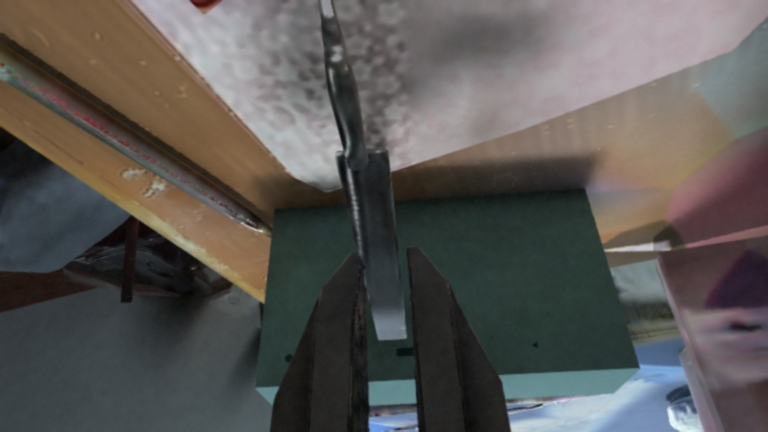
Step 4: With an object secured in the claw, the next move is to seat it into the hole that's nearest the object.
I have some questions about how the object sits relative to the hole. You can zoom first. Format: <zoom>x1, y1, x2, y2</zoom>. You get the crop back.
<zoom>320, 260, 440, 380</zoom>
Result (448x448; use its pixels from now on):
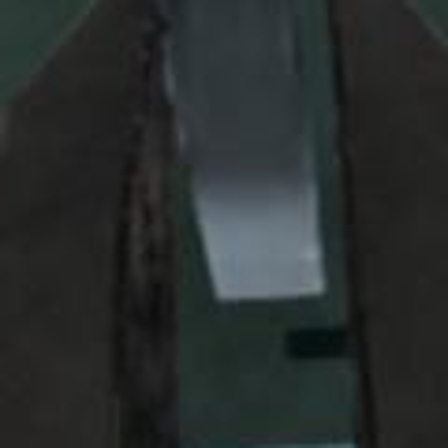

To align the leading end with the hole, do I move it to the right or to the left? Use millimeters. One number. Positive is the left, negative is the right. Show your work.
Leading end at (270, 288), hole at (339, 342)
Gap along the axis ≈ 10.8 mm
Pushed straight in, it lands at (277, 329)
Its miss has a component of 60.0 px to the left
Scale that way ≈ 10.65 px/mm
Offset = 60.0 / 10.65 = 5.6 mm
So: -5.6

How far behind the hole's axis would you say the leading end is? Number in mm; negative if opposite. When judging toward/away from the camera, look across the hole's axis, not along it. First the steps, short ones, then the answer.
Leading end at (270, 288), hole at (339, 342)
Gap along the axis ≈ 10.8 mm
Pushed straight in, it lands at (277, 329)
Its miss has a component of 20.4 px away from the viewer
Scale that way ≈ 10.38 px/mm
Offset = 20.4 / 10.38 = 2.0 mm
So: 2.0

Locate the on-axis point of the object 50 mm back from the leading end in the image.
(226, 34)

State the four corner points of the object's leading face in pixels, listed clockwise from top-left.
(216, 281), (324, 275), (325, 295), (217, 301)

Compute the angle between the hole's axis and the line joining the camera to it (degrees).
19 degrees

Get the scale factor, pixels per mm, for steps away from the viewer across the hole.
10.4

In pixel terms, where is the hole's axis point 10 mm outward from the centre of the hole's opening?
(336, 304)

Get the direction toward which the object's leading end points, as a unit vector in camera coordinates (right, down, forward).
[0.07, 0.54, 0.84]

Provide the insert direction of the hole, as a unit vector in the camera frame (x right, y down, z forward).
[0.07, 0.55, 0.83]

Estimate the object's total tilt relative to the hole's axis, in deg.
1 degree
